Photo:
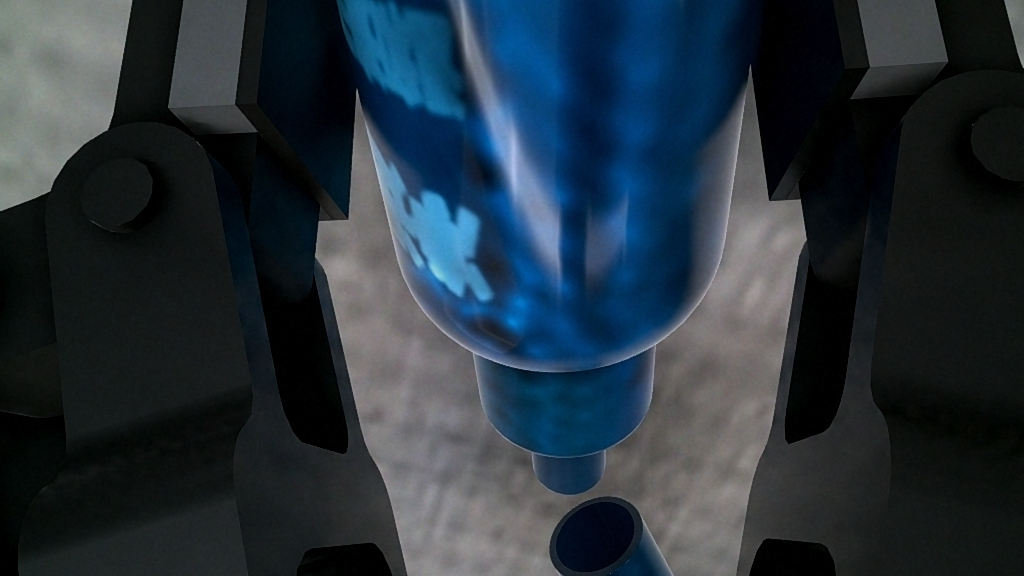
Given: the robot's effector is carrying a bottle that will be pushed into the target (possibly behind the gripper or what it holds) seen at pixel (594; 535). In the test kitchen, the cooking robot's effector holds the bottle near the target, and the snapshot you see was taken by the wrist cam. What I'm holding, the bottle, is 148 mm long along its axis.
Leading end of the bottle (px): (569, 466)
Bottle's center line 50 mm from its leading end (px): (558, 238)
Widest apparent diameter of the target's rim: 84 px
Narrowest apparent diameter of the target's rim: 63 px
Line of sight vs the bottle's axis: 34°
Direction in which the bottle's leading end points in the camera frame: [0.08, 0.74, 0.67]
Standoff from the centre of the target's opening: 15.5 mm
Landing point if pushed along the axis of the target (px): (603, 524)
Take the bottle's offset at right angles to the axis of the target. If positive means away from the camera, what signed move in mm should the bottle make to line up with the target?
-1.3 mm
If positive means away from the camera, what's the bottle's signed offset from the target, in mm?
+1.3 mm
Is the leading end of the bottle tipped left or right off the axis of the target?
Left
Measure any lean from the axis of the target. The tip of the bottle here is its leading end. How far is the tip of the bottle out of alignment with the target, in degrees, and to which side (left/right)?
15 degrees, left
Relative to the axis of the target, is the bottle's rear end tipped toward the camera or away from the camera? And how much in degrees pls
Toward, 19°
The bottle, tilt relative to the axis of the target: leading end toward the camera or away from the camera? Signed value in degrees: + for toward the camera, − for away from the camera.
-19
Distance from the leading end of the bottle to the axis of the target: 2.7 mm
